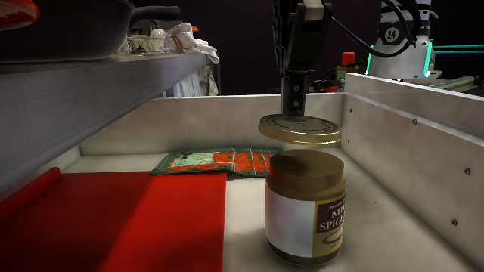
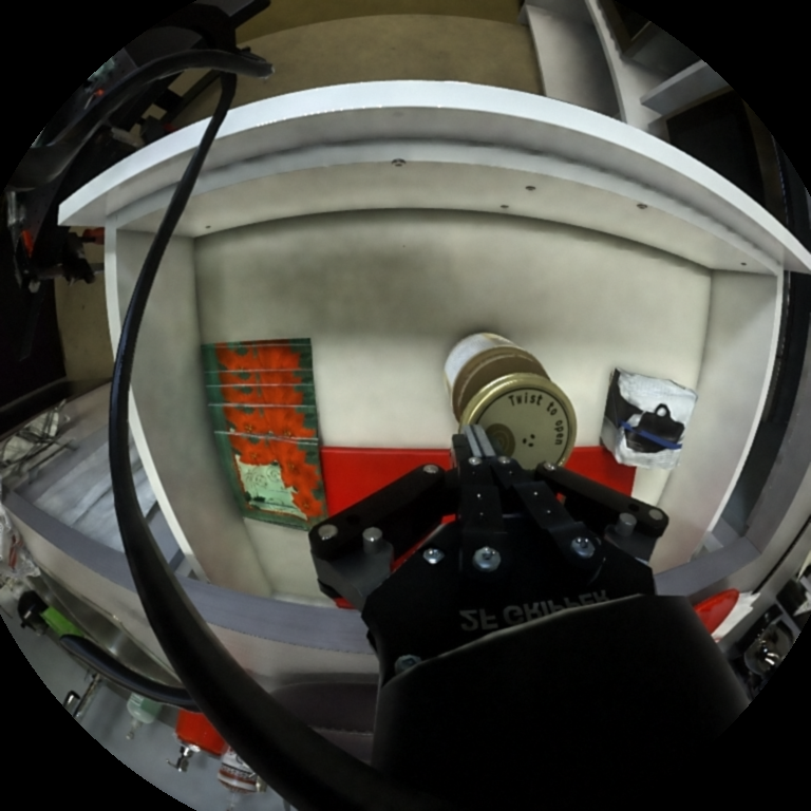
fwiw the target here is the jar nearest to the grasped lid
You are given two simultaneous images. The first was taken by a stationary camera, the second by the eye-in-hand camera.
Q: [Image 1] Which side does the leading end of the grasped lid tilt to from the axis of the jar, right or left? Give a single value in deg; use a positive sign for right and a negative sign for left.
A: -5.3
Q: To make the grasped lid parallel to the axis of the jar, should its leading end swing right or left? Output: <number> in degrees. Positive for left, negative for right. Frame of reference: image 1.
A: -5.3
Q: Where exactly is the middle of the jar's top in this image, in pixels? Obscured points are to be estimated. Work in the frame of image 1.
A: (305, 161)
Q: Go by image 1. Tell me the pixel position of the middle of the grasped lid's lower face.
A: (298, 132)
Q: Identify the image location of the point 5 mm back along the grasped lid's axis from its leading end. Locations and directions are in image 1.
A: (299, 127)
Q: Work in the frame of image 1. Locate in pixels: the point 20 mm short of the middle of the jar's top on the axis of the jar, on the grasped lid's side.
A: (306, 140)
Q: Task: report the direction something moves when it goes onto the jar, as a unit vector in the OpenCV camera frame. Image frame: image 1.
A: [0.02, 0.96, 0.29]
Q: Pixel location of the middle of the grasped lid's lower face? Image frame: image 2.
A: (518, 434)
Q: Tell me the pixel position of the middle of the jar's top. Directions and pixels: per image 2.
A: (509, 406)
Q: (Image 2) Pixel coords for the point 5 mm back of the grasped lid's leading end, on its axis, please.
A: (521, 437)
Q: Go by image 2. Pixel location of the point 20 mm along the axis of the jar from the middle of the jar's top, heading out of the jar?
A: (519, 418)
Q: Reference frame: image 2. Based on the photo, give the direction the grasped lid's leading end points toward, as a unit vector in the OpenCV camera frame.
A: [0.01, -0.27, 0.96]
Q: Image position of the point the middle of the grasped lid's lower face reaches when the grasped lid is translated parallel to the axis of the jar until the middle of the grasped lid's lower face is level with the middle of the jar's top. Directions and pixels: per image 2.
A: (505, 416)
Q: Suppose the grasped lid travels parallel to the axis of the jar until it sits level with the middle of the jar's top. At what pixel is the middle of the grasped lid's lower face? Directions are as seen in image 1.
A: (297, 161)
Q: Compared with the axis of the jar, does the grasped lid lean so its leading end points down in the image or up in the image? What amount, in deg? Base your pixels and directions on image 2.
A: 5.4° down
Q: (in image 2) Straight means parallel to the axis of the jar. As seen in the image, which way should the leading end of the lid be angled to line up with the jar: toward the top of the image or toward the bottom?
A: top
